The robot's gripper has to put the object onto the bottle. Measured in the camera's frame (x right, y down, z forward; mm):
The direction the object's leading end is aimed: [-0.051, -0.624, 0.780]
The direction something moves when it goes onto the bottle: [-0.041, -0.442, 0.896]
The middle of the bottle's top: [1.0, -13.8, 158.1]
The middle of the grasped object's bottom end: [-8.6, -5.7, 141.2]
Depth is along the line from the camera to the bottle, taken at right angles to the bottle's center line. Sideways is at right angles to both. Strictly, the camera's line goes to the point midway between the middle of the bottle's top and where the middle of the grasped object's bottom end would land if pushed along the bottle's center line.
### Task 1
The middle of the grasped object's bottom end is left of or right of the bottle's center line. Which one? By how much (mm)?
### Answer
10.3 mm left
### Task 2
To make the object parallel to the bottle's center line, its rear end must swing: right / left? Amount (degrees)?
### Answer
0°
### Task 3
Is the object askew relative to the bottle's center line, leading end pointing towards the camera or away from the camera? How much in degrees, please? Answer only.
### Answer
12° towards
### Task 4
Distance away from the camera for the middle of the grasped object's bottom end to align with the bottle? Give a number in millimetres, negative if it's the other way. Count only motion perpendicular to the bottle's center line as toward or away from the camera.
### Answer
+0.6
